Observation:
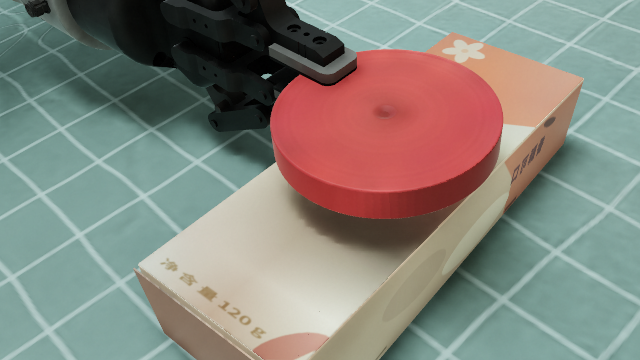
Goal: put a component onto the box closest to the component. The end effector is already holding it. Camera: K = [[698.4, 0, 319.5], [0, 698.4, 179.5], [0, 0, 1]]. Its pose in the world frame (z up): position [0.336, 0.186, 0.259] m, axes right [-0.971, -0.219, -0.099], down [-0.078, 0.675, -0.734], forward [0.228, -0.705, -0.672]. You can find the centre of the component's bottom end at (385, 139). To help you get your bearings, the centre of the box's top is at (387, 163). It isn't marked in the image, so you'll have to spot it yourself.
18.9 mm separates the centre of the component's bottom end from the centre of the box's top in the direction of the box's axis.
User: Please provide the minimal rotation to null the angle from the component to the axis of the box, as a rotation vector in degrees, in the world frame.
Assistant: [0, 1, 0]
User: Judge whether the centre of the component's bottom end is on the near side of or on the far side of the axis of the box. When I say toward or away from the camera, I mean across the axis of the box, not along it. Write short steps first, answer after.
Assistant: Bottom at (385, 139), box at (387, 163)
Gap along the axis ≈ 18.9 mm
Pushed straight on, it lands at (386, 171)
Its miss has a component of 7.8 px to the near side
Scale that way ≈ 1.46 px/mm
Offset = 7.8 / 1.46 = 5.3 mm
Final answer: Near side
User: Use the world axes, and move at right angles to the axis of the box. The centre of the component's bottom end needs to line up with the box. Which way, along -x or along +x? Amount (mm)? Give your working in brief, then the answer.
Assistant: Move right ≈ 0.7 mm, along [-0.98, -0.18, 0.00]
Move to the far side ≈ 5.3 mm, along [0.18, -0.98, 0.00]
x: 0.7 × -0.98 + 5.3 × 0.18 = 0.3 mm
Final answer: 0.3 mm +x
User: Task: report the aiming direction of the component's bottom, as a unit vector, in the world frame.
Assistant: [0.03, 0.00, -1.00]
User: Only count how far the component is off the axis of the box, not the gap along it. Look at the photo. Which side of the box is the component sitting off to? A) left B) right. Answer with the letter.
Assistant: A
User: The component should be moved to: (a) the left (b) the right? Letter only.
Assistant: b
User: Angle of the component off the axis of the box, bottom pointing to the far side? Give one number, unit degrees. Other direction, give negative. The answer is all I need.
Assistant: 0
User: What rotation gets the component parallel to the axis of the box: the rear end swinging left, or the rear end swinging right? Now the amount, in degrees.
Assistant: 1° left
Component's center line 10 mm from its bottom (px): (384, 120)
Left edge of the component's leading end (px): (274, 142)
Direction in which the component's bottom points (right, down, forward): [0.07, 0.73, 0.68]
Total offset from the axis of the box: 5.4 mm
